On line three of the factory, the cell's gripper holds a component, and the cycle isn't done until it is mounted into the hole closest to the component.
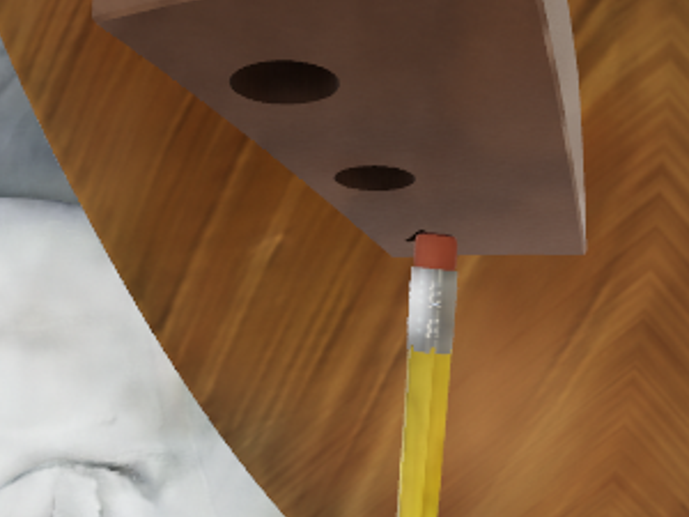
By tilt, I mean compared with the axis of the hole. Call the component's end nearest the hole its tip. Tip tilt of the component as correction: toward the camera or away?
As correction, the tip should be tilted 17° away from the camera.
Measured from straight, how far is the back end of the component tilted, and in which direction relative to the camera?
17°, away from the camera
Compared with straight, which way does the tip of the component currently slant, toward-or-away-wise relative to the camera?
Toward the camera
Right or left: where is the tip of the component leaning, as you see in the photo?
right
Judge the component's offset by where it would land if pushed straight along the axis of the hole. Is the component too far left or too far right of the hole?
right
